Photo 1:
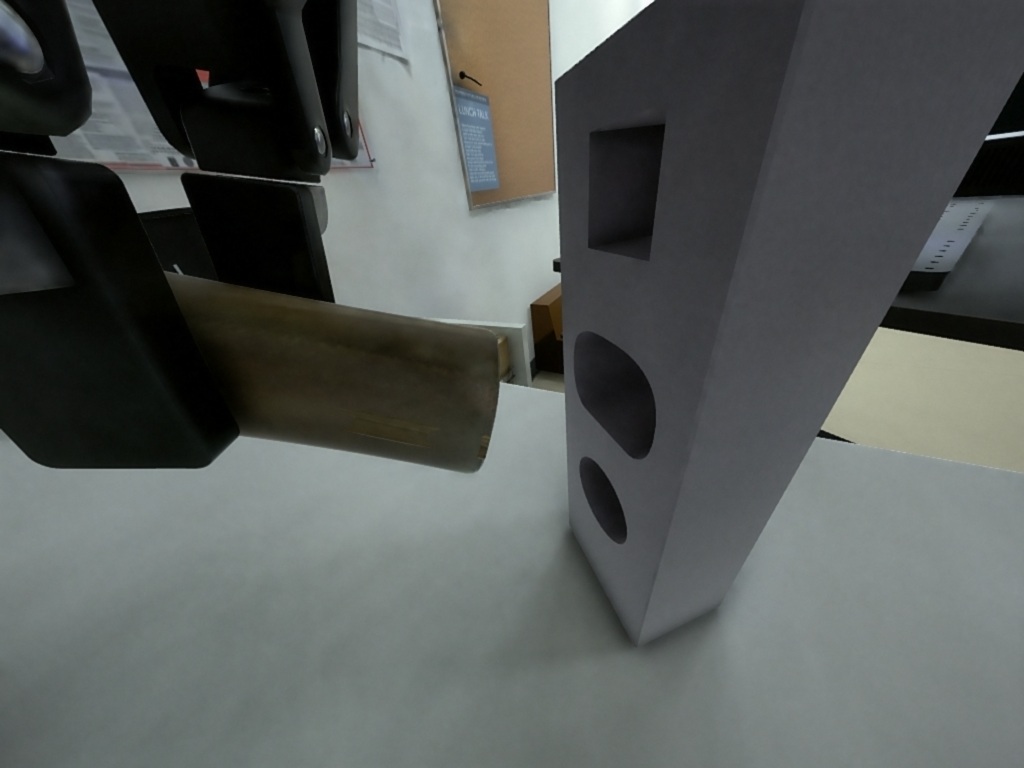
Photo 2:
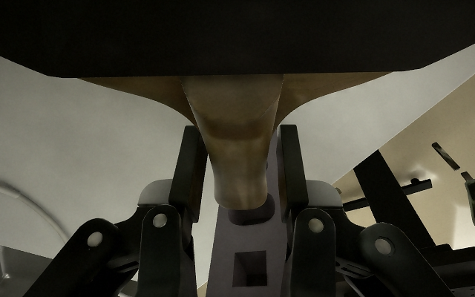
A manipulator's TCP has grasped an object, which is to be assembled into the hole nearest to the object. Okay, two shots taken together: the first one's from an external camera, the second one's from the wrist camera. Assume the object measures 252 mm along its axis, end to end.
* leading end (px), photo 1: (489, 397)
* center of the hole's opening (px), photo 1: (606, 391)
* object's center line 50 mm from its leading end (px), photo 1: (236, 358)
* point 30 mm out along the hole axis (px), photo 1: (494, 426)
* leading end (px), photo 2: (240, 190)
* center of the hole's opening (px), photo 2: (251, 207)
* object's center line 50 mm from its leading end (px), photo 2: (238, 151)
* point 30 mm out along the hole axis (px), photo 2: (240, 180)
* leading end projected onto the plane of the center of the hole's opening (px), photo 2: (251, 217)
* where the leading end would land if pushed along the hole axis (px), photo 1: (607, 364)
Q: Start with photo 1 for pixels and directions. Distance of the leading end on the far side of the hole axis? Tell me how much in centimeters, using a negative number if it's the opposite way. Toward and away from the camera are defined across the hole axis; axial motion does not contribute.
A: -0.46
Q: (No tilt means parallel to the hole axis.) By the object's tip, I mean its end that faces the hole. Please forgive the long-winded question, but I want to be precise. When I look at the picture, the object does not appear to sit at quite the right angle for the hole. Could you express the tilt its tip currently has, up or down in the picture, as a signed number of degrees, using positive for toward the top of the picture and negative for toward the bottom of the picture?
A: -25°
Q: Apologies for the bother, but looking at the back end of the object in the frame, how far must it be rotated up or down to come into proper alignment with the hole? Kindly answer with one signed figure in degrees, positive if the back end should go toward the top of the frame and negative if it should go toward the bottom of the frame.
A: -25°
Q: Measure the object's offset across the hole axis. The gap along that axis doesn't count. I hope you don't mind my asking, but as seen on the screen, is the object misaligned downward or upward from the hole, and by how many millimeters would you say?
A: Upward, 6.6 mm
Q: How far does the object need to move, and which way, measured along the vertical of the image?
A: 6.6 mm toward the bottom
